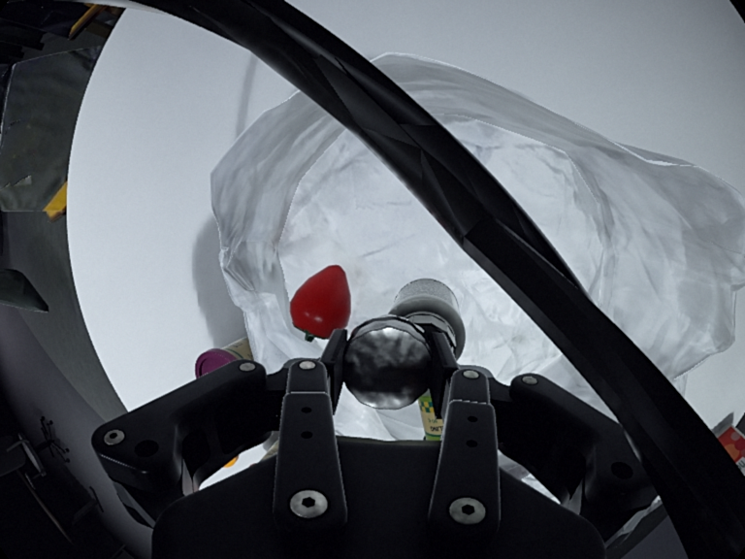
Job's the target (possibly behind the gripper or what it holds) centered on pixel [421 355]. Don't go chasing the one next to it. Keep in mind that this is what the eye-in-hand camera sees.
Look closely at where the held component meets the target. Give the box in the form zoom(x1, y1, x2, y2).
zoom(320, 250, 540, 470)
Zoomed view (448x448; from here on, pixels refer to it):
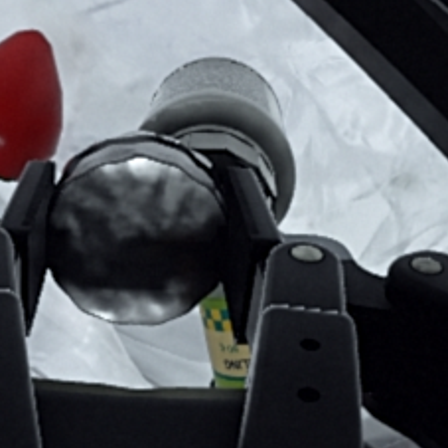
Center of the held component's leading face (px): [138, 217]
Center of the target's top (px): [205, 214]
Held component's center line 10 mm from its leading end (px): [137, 236]
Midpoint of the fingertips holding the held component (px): [137, 205]
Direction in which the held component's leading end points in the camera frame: [0.07, -0.16, 0.99]
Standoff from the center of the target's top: 9.6 mm
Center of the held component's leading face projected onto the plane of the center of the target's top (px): [143, 201]
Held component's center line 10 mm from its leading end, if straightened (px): [131, 237]

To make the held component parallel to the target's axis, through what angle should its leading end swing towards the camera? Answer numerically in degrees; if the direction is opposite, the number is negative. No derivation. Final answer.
+3

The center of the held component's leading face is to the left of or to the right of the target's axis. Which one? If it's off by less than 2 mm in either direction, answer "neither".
Left

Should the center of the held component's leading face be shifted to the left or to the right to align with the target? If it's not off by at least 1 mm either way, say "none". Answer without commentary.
Right

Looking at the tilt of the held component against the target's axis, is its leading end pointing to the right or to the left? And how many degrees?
7° left

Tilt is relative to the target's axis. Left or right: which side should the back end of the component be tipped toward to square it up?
Left
